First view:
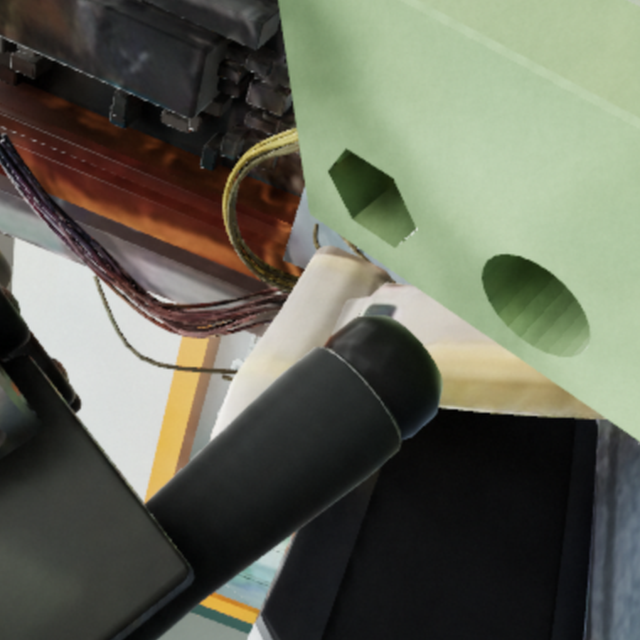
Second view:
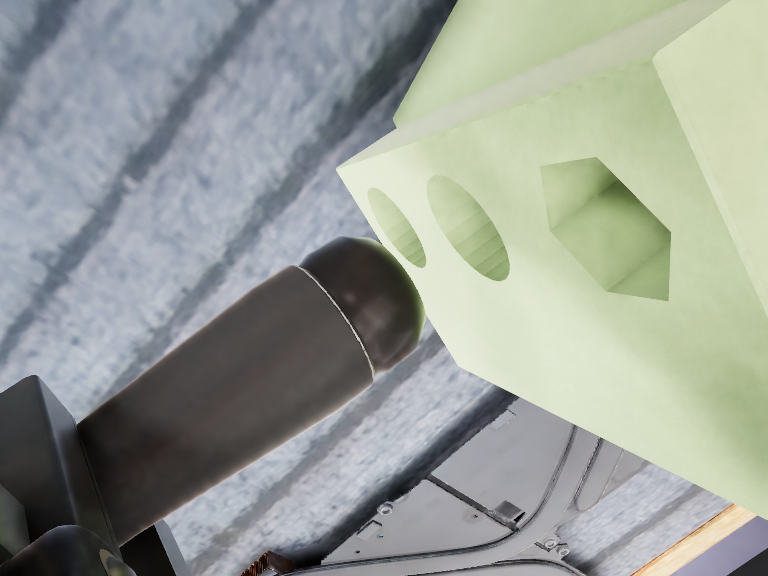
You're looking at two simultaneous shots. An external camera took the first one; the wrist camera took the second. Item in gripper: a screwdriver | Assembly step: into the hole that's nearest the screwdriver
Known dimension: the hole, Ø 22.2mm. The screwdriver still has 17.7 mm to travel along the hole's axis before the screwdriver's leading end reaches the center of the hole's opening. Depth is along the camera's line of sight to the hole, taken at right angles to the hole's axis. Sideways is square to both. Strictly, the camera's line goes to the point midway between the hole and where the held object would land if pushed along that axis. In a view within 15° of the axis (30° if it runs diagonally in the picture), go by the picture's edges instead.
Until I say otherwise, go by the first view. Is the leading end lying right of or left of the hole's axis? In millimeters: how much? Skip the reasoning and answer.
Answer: Left, 9.4 mm
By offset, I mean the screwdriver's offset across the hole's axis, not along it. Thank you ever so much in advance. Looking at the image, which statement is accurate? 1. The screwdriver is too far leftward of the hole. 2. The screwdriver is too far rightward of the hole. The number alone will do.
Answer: 1
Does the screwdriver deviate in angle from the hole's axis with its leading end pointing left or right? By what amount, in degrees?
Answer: Right, 5°
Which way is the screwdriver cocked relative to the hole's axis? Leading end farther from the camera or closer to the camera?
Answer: Closer
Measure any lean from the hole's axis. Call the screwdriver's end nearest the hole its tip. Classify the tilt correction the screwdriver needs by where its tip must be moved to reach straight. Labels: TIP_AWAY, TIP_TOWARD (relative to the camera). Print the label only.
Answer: TIP_AWAY
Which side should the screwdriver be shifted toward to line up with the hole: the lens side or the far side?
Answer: the lens side
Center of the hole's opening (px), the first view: (534, 307)
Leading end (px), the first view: (416, 348)
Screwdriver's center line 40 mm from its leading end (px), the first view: (218, 514)
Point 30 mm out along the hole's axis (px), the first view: (419, 430)
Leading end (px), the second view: (399, 277)
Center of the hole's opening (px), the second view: (466, 229)
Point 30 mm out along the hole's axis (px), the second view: (327, 328)
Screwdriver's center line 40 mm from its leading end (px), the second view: (164, 439)
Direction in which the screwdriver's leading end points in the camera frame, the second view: [0.78, -0.54, 0.32]
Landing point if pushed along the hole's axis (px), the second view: (487, 213)
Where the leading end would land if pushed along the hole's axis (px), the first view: (481, 283)
